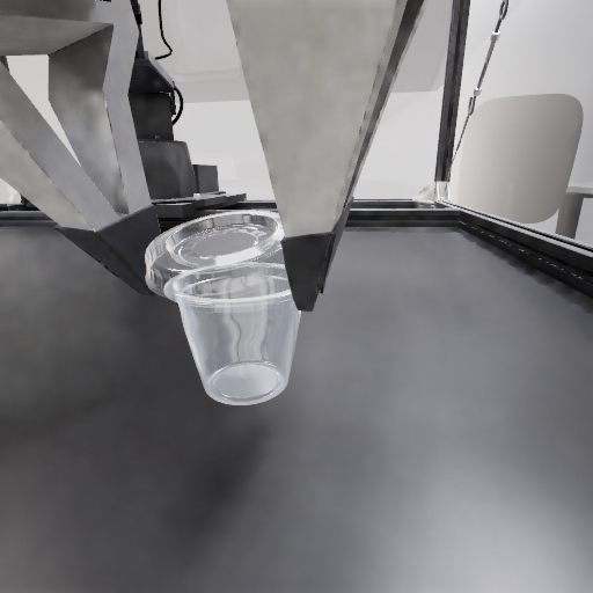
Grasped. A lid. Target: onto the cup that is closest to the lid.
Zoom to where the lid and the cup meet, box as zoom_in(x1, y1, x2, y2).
zoom_in(120, 140, 410, 430)
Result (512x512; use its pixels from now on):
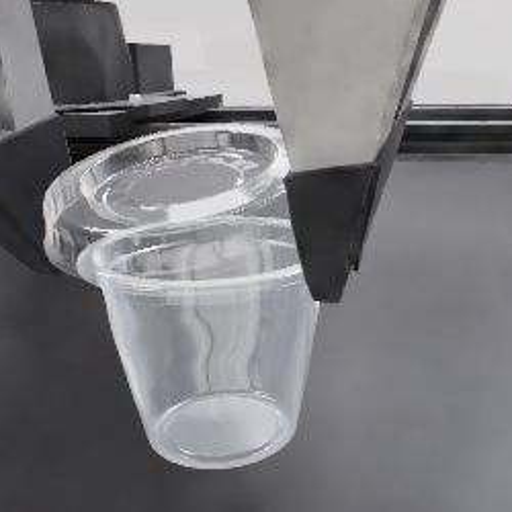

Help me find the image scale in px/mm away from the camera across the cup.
1.6

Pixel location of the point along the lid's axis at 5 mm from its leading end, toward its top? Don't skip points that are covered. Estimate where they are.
(183, 181)

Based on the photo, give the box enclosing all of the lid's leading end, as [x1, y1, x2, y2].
[44, 155, 330, 285]

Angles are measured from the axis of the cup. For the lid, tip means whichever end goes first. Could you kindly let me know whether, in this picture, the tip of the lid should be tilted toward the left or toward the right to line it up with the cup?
The tip should be tilted toward the left.

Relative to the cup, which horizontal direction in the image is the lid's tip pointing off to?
Right

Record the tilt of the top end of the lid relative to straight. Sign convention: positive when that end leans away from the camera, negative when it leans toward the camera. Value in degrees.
-12°

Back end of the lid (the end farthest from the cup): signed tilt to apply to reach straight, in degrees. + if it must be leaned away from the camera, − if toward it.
12°

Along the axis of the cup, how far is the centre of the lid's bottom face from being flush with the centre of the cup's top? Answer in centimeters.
0.6 cm

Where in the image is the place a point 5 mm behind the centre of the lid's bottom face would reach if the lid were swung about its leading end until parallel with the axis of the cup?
(187, 179)

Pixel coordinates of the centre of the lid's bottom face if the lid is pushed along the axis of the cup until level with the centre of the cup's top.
(192, 243)

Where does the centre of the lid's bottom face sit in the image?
(190, 209)

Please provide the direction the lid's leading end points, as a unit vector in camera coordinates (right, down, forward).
[0.11, 0.85, 0.52]

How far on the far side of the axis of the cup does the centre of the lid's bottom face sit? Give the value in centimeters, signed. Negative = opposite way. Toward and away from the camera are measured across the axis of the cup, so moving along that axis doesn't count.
0.1

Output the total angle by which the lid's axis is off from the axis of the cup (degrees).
14
